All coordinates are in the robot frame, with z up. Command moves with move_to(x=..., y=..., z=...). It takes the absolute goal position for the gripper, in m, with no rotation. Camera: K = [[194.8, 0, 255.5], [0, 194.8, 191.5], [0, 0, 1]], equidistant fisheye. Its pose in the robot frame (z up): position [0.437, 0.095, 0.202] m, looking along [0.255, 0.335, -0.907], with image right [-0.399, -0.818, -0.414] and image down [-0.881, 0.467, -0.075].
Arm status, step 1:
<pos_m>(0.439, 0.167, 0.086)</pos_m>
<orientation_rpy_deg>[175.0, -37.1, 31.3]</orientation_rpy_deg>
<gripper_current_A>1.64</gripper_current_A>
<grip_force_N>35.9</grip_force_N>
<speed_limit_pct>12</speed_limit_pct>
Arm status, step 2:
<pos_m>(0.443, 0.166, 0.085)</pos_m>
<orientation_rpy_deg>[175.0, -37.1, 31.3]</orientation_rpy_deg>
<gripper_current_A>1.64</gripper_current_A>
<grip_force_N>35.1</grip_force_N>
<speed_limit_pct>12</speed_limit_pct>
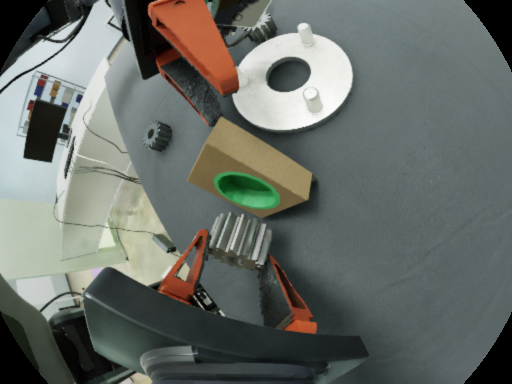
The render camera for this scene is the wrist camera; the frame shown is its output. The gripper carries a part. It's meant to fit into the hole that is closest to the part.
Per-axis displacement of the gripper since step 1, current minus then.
(0.004, -0.001, -0.001)

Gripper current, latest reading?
1.64 A

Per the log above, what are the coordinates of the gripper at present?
(0.443, 0.166, 0.085)
